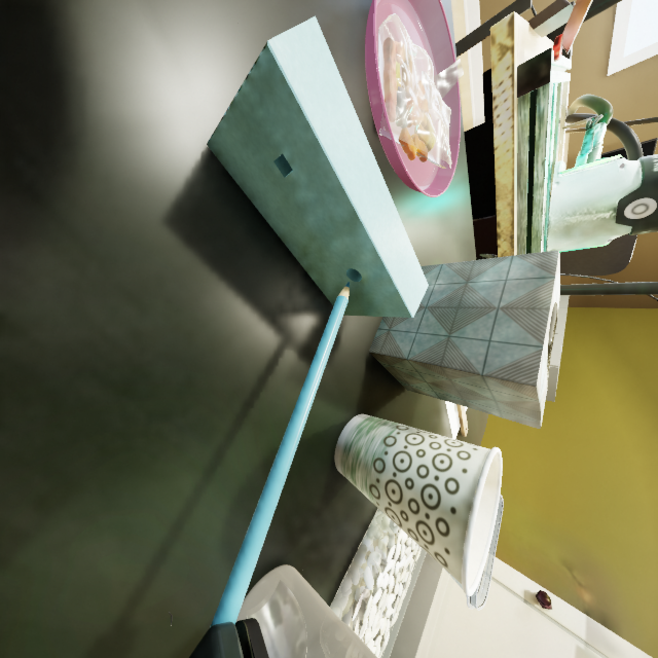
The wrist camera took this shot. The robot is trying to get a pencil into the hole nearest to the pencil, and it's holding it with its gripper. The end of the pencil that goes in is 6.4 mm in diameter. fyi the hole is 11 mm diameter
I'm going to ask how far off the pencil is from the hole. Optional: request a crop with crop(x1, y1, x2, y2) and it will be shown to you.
crop(290, 220, 400, 330)
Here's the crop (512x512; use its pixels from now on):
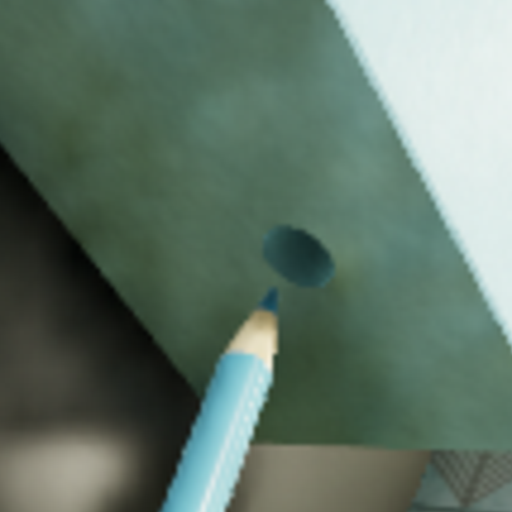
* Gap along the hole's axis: 6.1 mm
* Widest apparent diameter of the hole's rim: 82 px
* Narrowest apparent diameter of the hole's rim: 50 px
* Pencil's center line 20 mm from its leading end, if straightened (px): [201, 400]
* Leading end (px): [274, 289]

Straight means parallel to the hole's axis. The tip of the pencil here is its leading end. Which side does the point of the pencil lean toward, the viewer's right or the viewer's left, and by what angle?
The viewer's left, 10°
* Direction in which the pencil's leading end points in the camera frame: [0.30, -0.81, 0.50]
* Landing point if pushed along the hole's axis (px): [295, 257]

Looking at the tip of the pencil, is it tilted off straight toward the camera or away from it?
Away

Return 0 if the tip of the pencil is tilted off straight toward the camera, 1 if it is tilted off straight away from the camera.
1
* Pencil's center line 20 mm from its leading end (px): [232, 404]
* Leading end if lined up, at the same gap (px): [277, 289]
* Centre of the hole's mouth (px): [297, 257]
